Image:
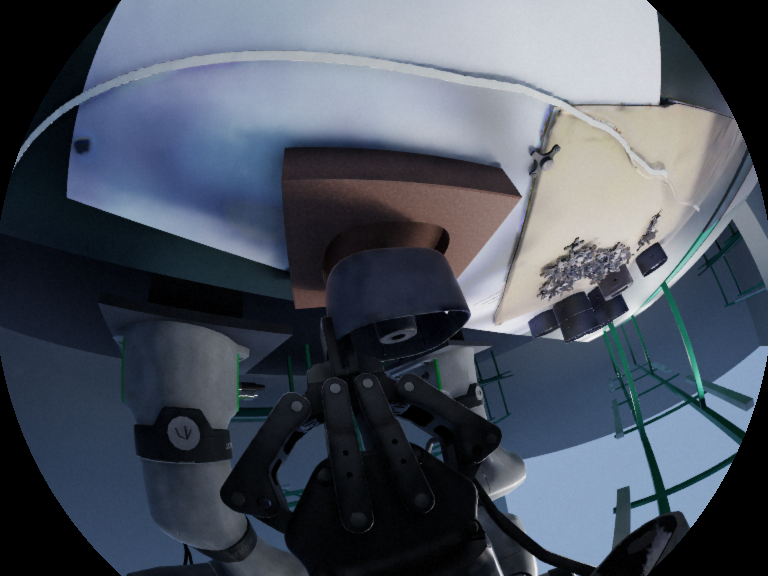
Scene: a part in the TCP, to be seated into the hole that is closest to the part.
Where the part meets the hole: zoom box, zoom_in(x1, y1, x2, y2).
zoom_in(220, 160, 510, 450)
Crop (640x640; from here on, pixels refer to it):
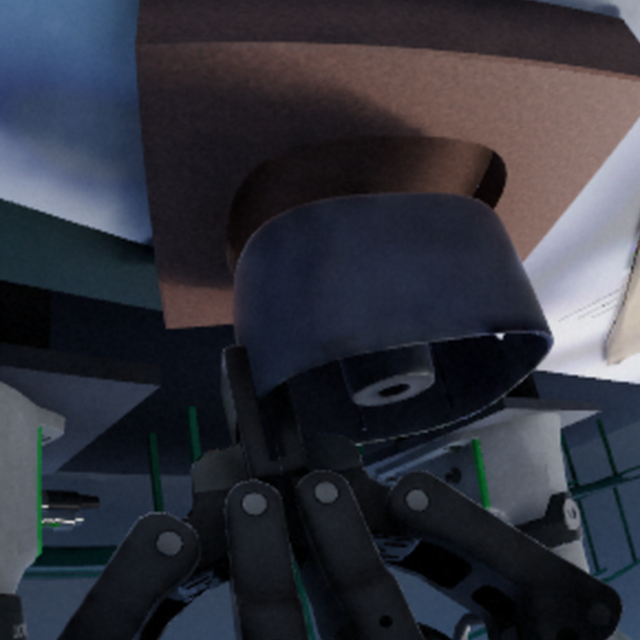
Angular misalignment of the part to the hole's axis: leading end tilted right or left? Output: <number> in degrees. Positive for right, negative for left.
-1
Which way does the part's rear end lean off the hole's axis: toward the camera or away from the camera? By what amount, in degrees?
Toward, 1°
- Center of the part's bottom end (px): [361, 268]
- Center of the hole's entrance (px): [364, 229]
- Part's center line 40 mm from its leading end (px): [393, 390]
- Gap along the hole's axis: 13.4 mm
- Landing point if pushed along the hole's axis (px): [352, 231]
